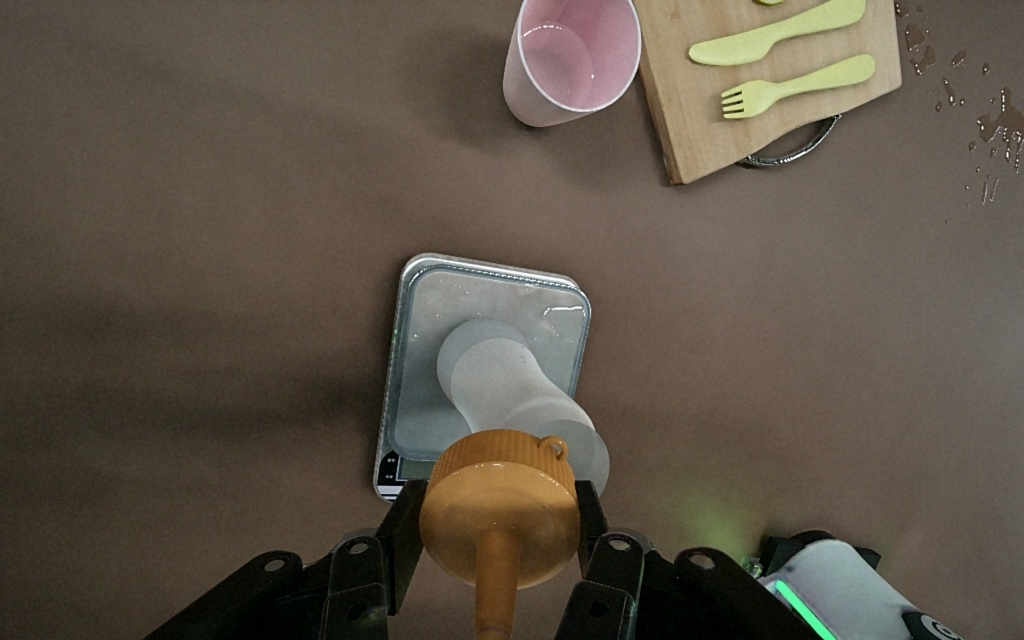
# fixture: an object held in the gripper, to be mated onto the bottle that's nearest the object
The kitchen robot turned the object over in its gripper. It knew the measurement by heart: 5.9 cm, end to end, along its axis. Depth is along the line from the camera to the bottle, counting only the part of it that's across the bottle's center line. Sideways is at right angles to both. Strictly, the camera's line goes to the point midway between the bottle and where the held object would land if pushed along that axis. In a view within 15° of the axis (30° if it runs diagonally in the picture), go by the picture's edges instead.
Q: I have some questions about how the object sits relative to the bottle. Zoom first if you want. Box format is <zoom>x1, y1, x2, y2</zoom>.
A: <zoom>220, 200, 660, 640</zoom>
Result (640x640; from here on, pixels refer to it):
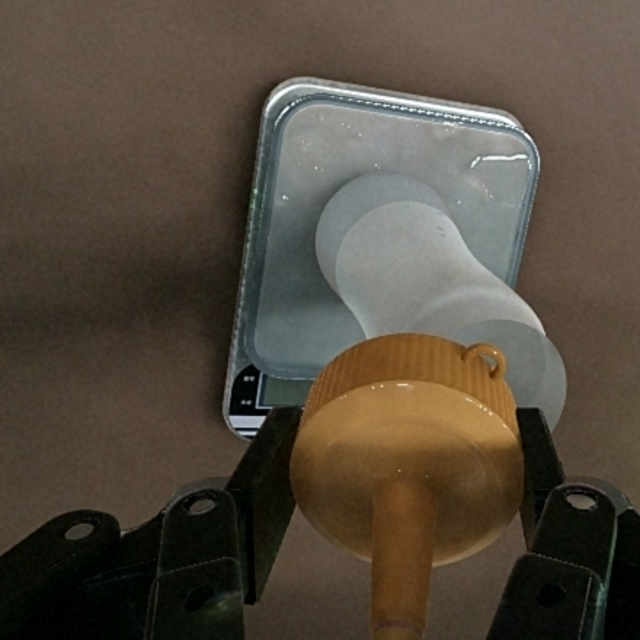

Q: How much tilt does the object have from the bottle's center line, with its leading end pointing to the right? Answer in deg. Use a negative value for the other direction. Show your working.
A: Leading end at (410, 424)
30 mm back along its center line: (404, 529)
If it were straight, that would be at (443, 512)
The difference has a component of 44.2 px to the left
At about 5.07 px/mm, that's 44.2 / 5.07 = 8.7 mm
Its tail end leans asin(8.7 / 30) = 17° that way, so its leading end points to the right
So: +17

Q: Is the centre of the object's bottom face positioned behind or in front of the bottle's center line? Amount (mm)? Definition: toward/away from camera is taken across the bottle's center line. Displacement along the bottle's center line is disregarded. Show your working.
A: Leading end at (410, 424), bottle at (470, 375)
Gap along the axis ≈ 20.7 mm
Pushed straight on, it lands at (394, 381)
Its miss has a component of 32.0 px toward the viewer
Scale that way ≈ 3.03 px/mm
Offset = 32.0 / 3.03 = 10.6 mm
So: in front, 10.6 mm

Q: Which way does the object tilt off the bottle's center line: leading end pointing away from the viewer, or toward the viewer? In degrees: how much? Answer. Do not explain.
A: 0°
